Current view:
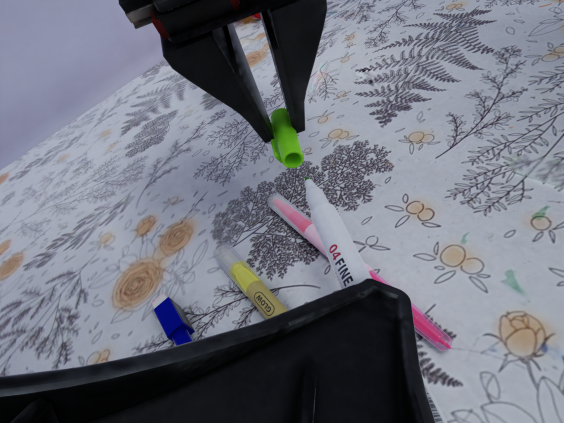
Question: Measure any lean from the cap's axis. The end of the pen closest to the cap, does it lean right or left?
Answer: It leans left.
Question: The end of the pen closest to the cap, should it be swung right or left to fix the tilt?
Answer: It should be swung right.
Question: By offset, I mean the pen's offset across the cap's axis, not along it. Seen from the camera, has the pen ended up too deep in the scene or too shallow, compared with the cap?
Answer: Too shallow
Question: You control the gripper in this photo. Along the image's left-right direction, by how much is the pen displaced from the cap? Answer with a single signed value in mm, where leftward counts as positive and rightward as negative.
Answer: -3.6 mm
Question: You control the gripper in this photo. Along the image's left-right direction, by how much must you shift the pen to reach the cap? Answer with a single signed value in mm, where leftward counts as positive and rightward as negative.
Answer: +3.6 mm
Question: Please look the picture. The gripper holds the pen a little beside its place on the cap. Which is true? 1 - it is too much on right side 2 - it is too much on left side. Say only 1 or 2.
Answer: 1
